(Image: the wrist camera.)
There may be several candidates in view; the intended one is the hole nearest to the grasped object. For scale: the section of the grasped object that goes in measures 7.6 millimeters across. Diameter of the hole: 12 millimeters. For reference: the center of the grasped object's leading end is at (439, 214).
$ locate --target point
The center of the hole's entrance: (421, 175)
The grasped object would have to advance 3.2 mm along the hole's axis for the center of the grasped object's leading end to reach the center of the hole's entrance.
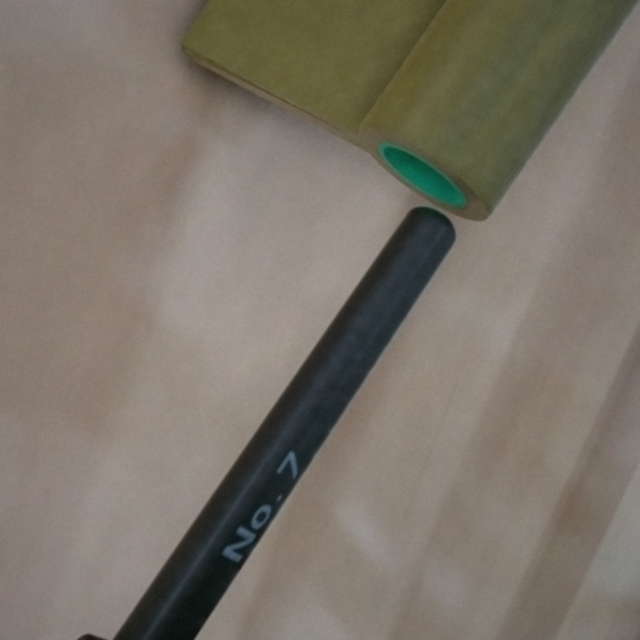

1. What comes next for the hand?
Tilt the grasped object's rear end 8° to the far side, pivoting on its leading end. Shift the grasped object 4.7 mm left and 1.7 mm to the far side. Then guide it straight in.
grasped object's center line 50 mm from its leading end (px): (209, 557)
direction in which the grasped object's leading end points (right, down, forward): [0.56, -0.82, 0.14]
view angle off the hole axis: 76°
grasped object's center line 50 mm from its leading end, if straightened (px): (214, 540)
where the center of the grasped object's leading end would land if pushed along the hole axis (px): (454, 194)
